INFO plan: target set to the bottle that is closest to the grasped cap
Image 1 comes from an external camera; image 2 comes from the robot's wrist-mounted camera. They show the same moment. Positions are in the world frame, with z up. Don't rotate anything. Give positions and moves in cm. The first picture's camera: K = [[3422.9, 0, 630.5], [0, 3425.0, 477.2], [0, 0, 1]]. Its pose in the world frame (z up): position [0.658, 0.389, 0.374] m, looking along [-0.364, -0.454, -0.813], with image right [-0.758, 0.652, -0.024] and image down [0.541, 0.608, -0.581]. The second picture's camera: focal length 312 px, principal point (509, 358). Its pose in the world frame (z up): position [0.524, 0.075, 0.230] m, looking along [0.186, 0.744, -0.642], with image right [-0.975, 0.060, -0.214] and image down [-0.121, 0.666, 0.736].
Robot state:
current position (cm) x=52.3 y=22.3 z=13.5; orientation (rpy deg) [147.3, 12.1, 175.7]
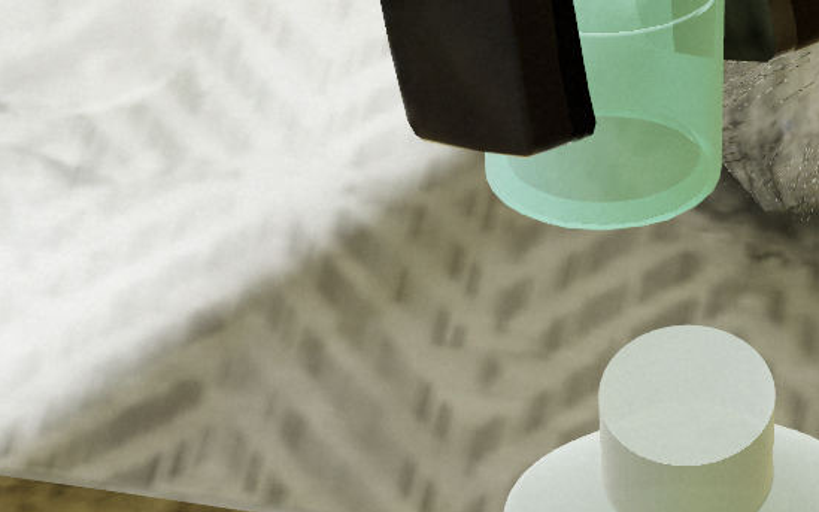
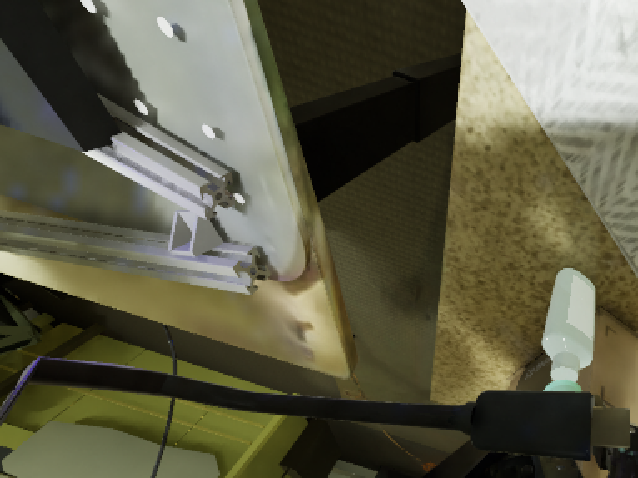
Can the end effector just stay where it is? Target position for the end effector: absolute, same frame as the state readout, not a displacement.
x=52.3 y=22.3 z=13.5
